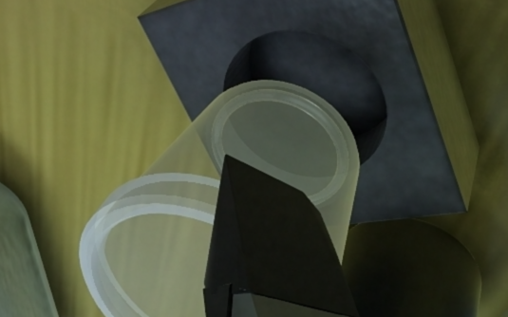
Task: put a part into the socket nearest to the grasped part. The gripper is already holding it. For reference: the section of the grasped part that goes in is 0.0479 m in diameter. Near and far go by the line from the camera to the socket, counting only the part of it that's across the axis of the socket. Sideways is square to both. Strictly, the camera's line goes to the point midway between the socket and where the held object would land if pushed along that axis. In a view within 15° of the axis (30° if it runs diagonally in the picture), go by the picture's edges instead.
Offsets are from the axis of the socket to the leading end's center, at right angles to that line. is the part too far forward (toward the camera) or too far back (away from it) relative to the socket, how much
too far back, 2.3 mm
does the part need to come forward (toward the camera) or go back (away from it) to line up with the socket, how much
forward, 2.3 mm
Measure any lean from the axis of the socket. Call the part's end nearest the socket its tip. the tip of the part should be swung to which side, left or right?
right
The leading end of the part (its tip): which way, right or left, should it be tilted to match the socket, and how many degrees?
Right, 2°
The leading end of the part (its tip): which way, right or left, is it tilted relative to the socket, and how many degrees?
Left, 2°
